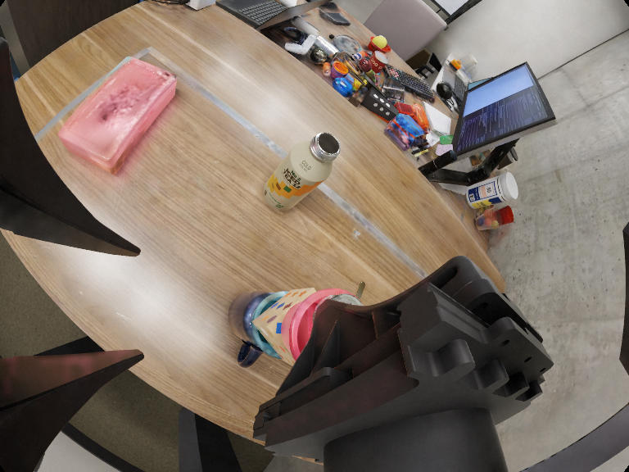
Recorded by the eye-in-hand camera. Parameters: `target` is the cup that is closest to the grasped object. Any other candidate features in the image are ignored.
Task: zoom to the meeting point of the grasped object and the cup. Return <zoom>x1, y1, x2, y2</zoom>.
<zoom>210, 230, 390, 410</zoom>
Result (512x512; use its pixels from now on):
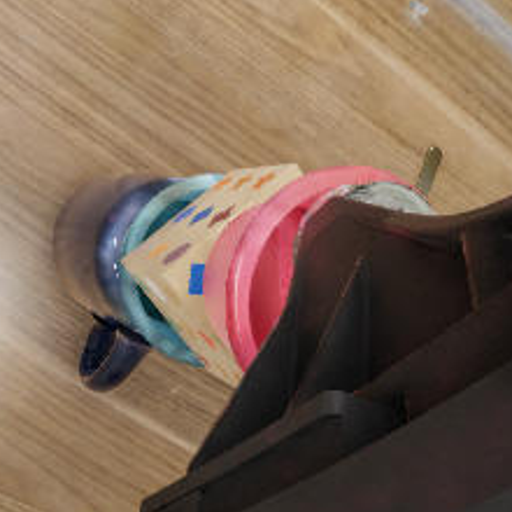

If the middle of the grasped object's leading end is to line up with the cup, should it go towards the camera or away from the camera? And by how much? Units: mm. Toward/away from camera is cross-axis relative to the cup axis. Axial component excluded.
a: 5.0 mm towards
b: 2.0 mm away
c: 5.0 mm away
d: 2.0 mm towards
c

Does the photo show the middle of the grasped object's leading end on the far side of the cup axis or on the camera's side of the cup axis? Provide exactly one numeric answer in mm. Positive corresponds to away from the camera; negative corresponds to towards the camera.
-5.0

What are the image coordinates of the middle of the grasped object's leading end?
[354, 255]

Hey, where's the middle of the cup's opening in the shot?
[356, 298]

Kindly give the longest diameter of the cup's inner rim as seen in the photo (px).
225

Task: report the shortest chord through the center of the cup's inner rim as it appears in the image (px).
195

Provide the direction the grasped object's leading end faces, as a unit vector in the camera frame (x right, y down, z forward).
[-0.45, 0.22, 0.87]

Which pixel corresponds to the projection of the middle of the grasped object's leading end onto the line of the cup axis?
[364, 300]

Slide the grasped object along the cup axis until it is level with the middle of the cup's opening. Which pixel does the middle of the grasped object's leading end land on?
[346, 255]
